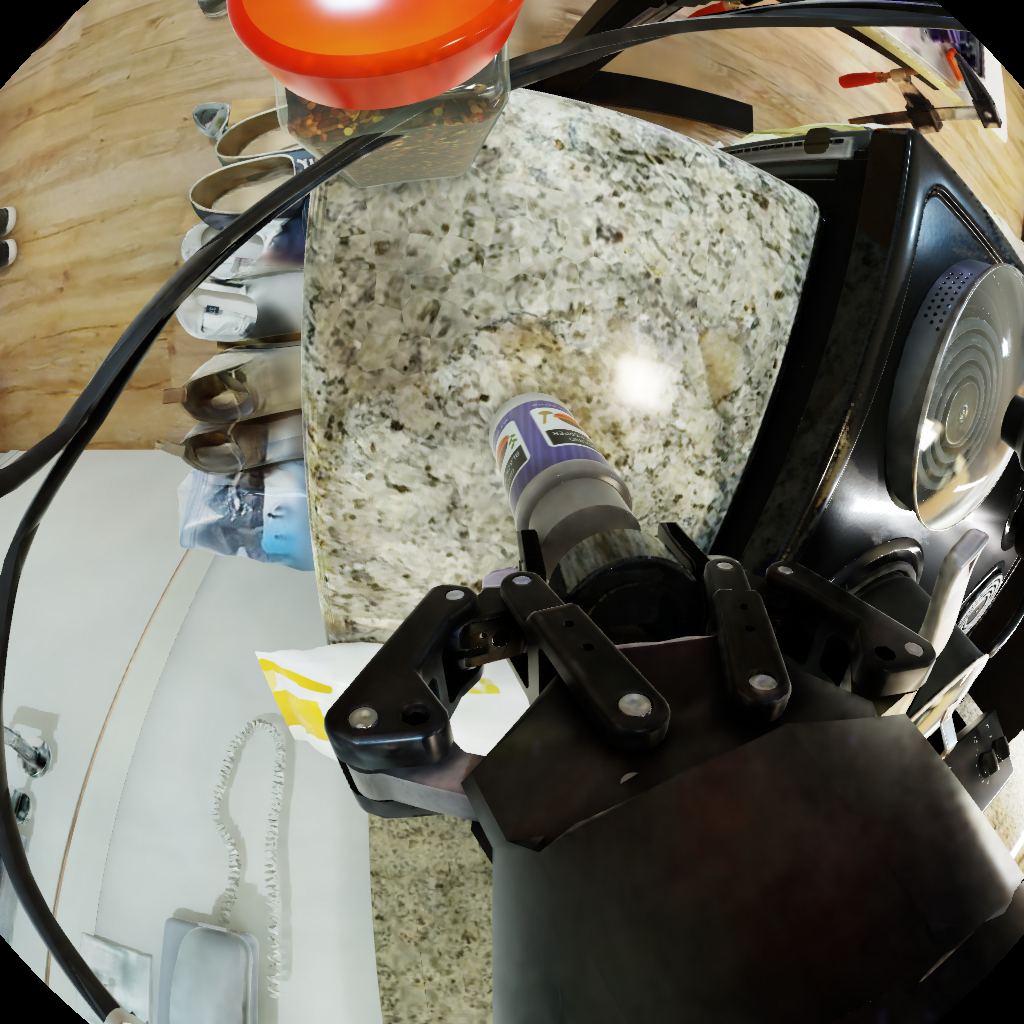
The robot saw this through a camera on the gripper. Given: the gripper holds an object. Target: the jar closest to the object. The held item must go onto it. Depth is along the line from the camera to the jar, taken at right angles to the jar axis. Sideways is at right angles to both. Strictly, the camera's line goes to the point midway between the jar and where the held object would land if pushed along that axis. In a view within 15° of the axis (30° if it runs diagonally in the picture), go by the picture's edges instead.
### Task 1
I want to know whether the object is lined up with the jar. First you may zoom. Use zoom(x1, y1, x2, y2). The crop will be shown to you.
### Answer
zoom(470, 460, 700, 690)
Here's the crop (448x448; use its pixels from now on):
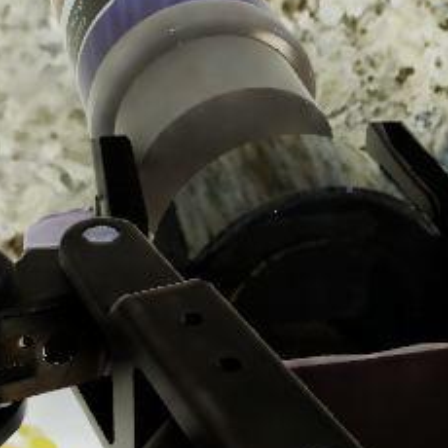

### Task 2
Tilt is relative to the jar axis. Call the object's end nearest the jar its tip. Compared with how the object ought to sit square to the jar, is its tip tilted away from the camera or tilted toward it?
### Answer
Away from the camera

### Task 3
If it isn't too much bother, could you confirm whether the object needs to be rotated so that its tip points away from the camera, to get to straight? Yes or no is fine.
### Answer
No

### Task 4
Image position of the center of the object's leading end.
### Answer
(283, 261)

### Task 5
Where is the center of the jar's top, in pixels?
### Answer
(238, 177)

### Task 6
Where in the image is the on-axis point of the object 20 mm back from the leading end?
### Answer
(316, 326)

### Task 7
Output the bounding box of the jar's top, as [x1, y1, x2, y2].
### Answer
[134, 87, 336, 256]

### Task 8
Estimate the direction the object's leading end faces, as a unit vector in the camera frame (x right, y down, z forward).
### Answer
[-0.04, -0.31, 0.95]

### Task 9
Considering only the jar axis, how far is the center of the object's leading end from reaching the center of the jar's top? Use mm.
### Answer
23 mm

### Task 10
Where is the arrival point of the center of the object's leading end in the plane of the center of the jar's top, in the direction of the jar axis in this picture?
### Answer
(241, 176)
